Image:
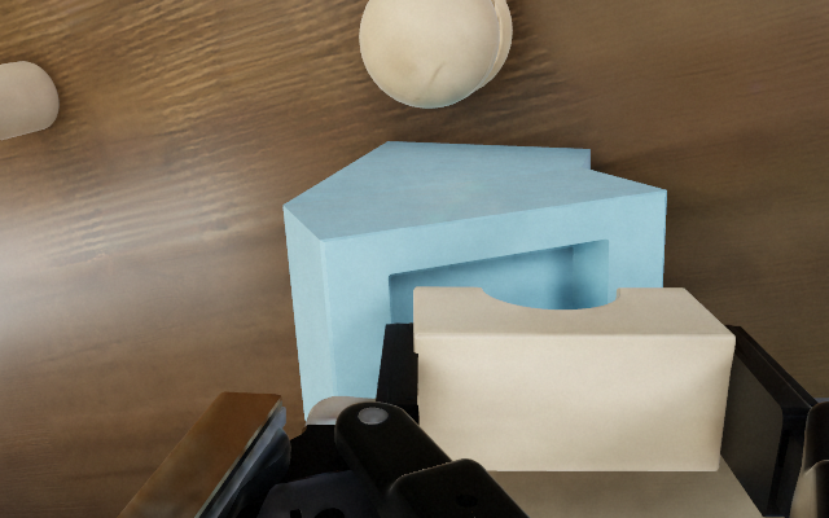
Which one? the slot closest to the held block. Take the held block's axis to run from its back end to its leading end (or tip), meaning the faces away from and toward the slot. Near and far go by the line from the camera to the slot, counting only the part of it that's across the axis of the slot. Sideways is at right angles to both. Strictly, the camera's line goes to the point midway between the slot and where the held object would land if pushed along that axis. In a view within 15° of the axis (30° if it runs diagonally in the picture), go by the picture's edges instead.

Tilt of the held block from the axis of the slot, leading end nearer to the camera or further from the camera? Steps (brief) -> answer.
Leading end at [546, 346]
20 mm back along its center line: [562, 384]
If it were straight, that would be at [595, 381]
The difference has a component of 20.7 px nearer to the camera
At about 3.83 px/mm, that's 20.7 / 3.83 = 5.4 mm
Its back end leans asin(5.4 / 20) = 16° that way, so its leading end points further from the camera
So: further

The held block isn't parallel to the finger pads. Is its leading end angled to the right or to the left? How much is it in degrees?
0 degrees

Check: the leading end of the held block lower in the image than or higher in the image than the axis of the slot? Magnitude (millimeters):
lower, 1.3 mm

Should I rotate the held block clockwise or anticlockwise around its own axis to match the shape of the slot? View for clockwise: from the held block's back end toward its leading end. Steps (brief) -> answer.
Across its leading end, its midline runs from [413, 346] to [678, 347]
Matched to the slot, that would run from [413, 353] to [679, 340]
So it's rolled about 3° clockwise
So: anticlockwise

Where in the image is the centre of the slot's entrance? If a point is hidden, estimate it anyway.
[505, 311]

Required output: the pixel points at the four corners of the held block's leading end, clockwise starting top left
[413, 285], [685, 286], [672, 405], [412, 404]

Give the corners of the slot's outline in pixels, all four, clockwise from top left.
[388, 274], [609, 238], [606, 343], [395, 389]

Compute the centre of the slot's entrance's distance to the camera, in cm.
20.1 cm

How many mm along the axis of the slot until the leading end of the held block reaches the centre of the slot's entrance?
23.1 mm

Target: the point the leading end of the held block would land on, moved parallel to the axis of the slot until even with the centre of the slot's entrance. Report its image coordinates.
[500, 314]
